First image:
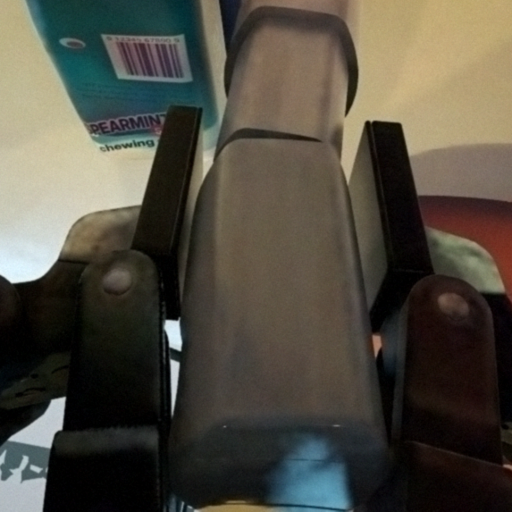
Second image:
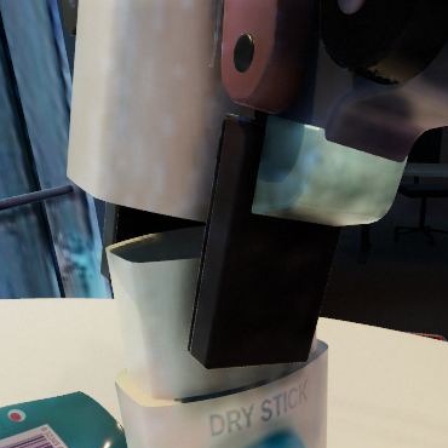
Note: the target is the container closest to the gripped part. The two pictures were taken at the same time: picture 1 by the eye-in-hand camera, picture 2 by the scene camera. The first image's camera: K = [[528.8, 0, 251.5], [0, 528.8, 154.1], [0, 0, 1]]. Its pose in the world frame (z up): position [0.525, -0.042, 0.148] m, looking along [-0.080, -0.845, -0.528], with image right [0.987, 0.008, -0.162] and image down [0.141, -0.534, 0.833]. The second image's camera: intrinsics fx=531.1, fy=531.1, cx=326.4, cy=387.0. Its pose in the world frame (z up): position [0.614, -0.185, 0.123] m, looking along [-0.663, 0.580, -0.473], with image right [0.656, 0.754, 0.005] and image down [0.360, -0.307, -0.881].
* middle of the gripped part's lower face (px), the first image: (270, 225)
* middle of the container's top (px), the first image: (273, 191)
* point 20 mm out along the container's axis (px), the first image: (256, 292)
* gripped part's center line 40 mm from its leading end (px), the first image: (274, 460)
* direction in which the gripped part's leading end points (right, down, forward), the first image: [0.01, -0.70, 0.71]
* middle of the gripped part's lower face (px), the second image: (207, 205)
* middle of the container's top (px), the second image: (218, 237)
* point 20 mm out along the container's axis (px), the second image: (207, 122)
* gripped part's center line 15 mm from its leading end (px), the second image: (222, 118)
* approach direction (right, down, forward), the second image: [-0.01, 0.88, 0.47]
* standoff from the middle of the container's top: 6 mm
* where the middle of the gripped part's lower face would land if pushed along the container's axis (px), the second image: (210, 239)
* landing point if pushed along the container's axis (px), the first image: (274, 196)

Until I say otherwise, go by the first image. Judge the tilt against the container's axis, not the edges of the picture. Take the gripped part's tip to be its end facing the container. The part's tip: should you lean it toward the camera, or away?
toward

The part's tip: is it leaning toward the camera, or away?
away

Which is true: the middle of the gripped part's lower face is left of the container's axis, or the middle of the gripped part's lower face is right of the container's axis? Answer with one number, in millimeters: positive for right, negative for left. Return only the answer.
0

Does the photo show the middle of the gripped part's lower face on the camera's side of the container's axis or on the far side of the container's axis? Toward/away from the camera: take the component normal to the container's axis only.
far side

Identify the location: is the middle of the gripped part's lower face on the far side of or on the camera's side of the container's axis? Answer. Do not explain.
far side

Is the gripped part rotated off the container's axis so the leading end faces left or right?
left

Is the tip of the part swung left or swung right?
It's swung left.

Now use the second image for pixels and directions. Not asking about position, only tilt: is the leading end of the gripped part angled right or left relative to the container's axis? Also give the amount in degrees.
left, 15.6°

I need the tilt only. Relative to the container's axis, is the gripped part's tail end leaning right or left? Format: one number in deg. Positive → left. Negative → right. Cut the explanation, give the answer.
-15.6
